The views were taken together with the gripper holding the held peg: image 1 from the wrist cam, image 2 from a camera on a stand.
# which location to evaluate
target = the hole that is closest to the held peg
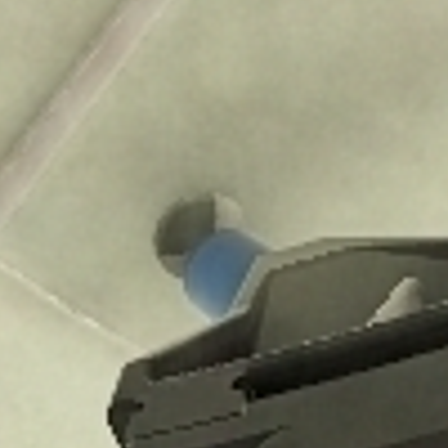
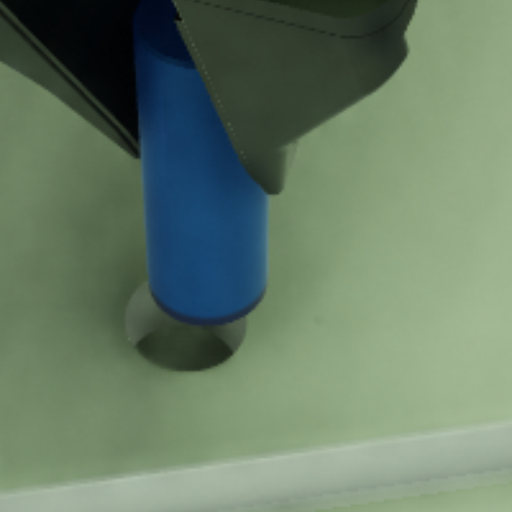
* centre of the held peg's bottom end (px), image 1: [226, 273]
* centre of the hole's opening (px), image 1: [199, 237]
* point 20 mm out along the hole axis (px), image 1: [242, 274]
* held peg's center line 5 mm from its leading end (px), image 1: [237, 280]
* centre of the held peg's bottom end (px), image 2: [208, 280]
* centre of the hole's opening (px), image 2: [185, 320]
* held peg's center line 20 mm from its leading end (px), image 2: [204, 182]
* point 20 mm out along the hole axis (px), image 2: [191, 233]
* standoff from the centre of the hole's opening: 1.15 cm
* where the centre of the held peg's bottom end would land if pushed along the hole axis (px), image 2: [204, 329]
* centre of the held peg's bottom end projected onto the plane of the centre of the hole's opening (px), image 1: [202, 251]
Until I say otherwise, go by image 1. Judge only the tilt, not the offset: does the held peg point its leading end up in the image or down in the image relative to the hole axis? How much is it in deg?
5° down
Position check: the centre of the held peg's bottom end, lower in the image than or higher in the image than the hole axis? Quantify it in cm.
0.29 cm lower
